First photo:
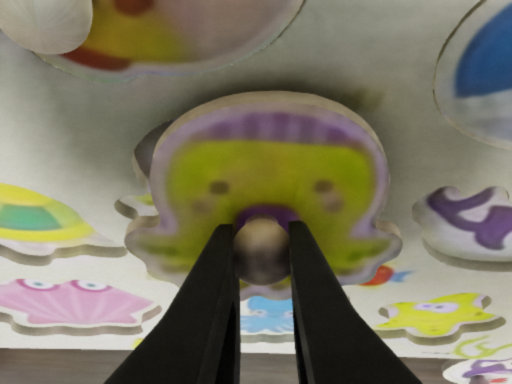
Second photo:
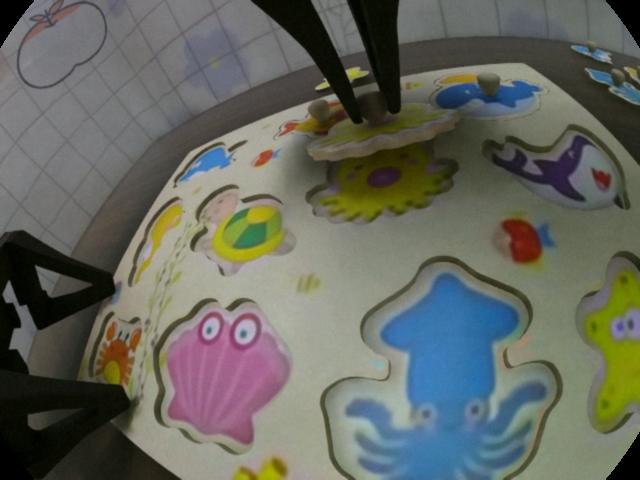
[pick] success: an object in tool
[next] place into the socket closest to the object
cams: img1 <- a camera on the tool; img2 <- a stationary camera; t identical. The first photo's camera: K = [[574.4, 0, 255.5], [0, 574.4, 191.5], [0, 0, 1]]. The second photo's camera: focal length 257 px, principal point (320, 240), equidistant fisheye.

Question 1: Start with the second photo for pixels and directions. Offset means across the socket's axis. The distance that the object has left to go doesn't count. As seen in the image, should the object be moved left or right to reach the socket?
Left
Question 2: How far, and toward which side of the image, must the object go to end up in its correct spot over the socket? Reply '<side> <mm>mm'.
left 5.6mm
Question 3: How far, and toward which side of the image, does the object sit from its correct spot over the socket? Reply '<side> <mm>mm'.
right 5.6mm
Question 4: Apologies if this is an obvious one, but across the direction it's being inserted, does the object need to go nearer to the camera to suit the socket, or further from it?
nearer
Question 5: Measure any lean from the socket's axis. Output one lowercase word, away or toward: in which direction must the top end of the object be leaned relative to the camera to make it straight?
toward
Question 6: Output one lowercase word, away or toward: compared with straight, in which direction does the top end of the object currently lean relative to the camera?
away
